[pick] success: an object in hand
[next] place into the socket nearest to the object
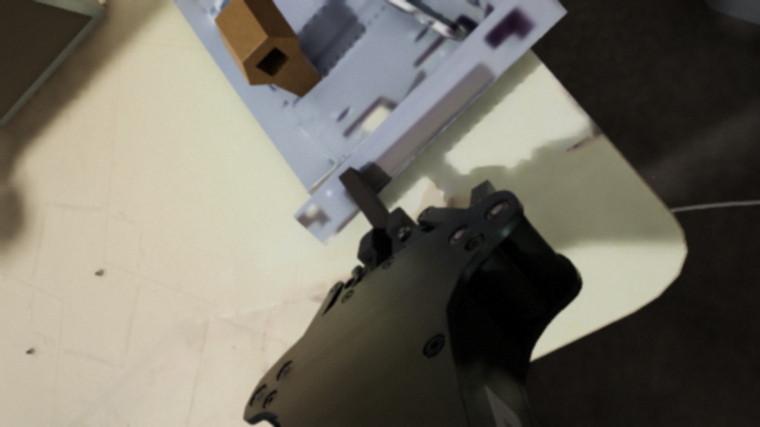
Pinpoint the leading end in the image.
(348, 173)
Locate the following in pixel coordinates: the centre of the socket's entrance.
(273, 62)
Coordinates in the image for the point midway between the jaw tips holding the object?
(393, 236)
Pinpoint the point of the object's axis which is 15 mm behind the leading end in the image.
(365, 198)
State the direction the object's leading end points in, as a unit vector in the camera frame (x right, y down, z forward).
[-0.54, -0.78, 0.32]
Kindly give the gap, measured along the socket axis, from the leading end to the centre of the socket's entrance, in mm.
65.7
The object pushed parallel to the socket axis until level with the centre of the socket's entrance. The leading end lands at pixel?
(276, 66)
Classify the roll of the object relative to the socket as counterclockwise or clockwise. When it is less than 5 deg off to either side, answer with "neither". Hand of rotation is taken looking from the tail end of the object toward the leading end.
neither
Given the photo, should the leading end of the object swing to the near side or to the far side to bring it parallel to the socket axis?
near side
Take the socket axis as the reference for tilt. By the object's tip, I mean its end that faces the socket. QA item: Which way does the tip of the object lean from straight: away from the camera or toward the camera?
The tip leans 8.1° away from the camera.
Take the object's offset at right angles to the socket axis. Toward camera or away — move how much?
3.6 mm toward the camera.
